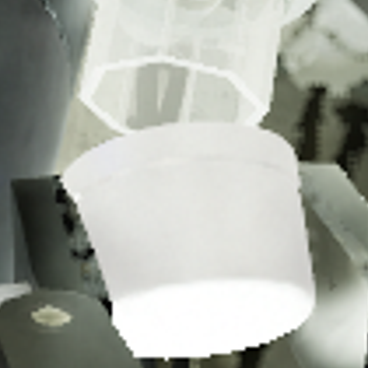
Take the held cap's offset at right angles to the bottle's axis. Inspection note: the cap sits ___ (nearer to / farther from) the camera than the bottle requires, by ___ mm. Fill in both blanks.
Farther from, 2.1 mm

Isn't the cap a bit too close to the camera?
No

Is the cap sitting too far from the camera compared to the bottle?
Yes

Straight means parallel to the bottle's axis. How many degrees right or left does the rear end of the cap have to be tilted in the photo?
15° left.

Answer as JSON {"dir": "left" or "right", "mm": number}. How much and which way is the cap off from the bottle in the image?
{"dir": "right", "mm": 2.0}

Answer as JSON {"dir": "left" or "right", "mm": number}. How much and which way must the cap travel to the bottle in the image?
{"dir": "left", "mm": 2.0}

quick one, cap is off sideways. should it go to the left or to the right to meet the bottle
to the left
